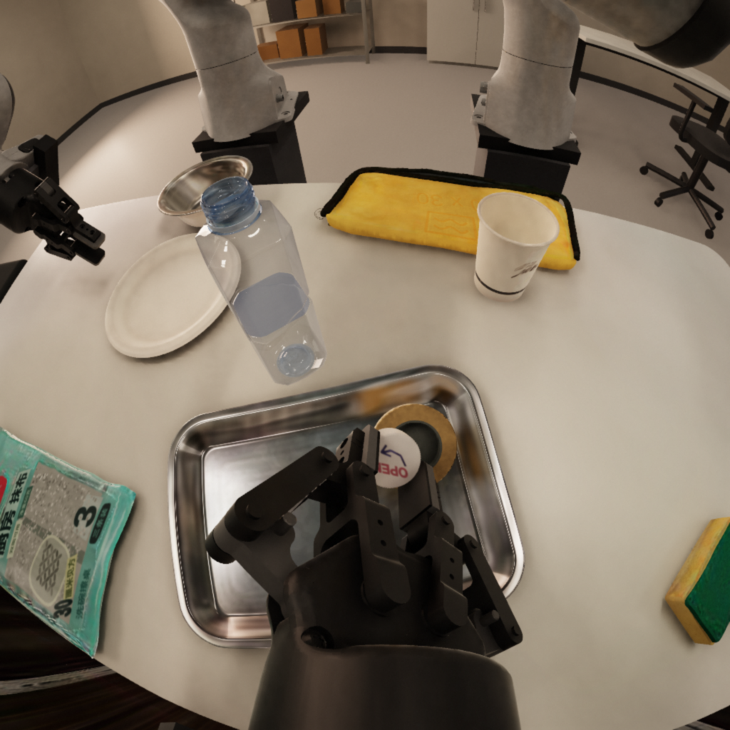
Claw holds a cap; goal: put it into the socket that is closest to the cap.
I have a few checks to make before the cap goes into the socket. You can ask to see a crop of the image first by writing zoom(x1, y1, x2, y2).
zoom(290, 350, 460, 520)
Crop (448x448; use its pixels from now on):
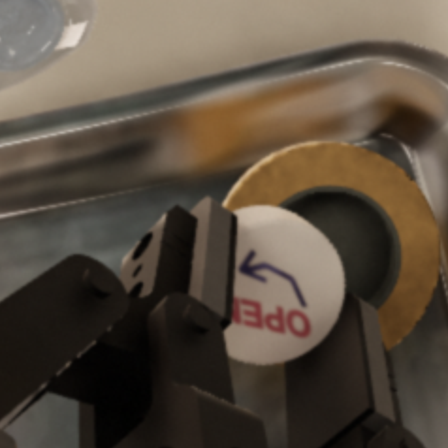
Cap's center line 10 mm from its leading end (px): (269, 292)
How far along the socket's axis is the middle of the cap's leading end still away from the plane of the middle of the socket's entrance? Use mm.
Hard to tell when looking along the axis: probably 14 to 40 mm. A look from the side would settle it.
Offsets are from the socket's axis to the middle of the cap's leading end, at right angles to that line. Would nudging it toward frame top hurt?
Yes
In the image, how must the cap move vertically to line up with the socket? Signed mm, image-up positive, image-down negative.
-1 mm
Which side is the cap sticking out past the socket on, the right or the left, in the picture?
left
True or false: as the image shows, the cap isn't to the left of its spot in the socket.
False
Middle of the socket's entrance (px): (327, 258)
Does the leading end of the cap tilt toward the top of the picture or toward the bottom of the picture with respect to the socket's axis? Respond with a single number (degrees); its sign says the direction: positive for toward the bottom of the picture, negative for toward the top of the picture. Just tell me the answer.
-6
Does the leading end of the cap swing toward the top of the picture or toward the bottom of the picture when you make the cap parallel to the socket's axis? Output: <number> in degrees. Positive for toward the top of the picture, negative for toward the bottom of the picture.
-6
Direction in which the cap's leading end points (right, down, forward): [-0.21, -0.05, 0.98]
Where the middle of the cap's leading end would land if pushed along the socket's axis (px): (251, 253)
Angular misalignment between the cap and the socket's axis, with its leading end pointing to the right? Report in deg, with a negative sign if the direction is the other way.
-13
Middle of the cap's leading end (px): (256, 278)
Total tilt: 15°
